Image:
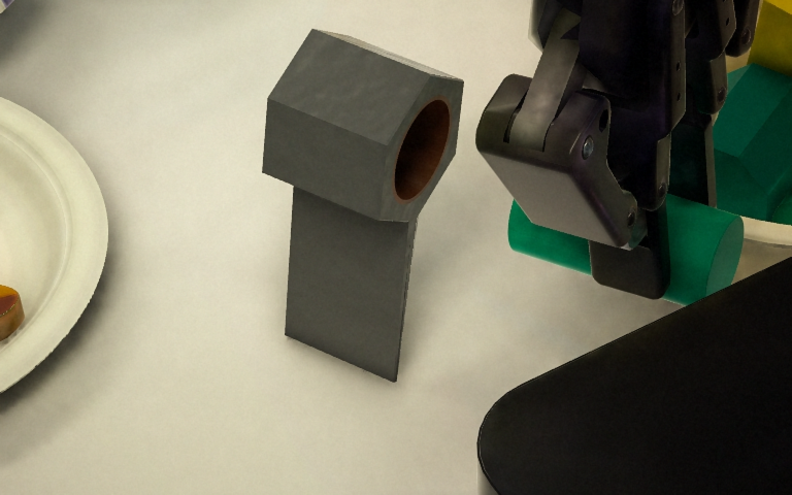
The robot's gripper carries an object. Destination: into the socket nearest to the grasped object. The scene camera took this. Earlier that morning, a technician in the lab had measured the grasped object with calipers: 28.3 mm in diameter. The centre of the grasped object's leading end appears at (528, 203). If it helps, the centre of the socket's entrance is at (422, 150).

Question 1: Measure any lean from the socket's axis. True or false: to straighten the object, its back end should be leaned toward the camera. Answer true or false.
true
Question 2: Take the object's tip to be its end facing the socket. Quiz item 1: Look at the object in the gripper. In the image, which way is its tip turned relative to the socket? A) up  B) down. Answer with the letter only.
B
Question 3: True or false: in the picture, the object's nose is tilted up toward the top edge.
False
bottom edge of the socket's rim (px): (402, 199)
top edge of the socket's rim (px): (442, 100)
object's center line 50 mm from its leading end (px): (693, 254)
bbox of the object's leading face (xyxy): [507, 155, 550, 251]
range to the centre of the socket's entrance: 85.5 cm
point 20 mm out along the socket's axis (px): (482, 174)
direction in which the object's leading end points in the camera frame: [-0.89, -0.29, 0.36]
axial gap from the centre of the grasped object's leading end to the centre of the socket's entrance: 36.0 mm
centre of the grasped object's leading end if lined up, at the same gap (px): (532, 193)
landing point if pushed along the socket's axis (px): (419, 159)
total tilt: 4.5°
